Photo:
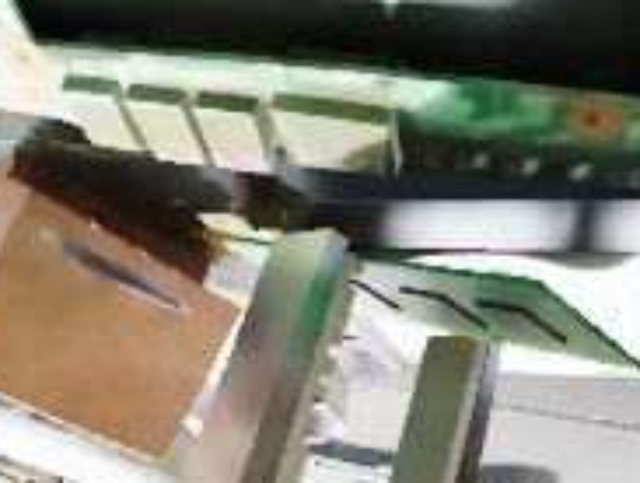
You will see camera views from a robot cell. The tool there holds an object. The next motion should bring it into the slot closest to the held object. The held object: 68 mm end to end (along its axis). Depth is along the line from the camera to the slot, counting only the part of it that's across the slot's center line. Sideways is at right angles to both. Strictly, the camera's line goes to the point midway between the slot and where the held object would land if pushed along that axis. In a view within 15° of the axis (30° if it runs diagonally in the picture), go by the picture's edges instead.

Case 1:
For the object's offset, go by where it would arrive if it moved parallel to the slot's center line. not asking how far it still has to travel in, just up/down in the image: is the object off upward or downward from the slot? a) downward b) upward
b

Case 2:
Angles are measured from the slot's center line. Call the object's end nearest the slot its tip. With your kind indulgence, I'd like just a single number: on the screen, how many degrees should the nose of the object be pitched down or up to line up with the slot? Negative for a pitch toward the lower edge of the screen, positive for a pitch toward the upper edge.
+5.2°

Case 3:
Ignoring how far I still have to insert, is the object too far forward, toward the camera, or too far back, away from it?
It's too far back.

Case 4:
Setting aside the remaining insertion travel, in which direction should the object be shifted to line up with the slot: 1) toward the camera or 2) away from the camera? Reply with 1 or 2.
1

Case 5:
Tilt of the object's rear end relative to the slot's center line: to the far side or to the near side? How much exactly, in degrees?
Far side, 1.6°

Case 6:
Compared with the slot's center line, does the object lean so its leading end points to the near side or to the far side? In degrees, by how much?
Near side, 1.6°

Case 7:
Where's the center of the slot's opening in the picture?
[119, 274]

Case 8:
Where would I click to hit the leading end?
[274, 272]

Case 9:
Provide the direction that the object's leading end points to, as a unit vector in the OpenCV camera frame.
[-0.60, -0.02, 0.80]

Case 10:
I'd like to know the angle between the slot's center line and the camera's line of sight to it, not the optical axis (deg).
25.0°

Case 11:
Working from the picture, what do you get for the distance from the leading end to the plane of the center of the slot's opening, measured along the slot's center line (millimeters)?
26.8 mm

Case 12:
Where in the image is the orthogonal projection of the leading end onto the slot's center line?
[178, 306]

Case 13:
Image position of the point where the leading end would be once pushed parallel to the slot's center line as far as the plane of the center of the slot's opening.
[205, 247]
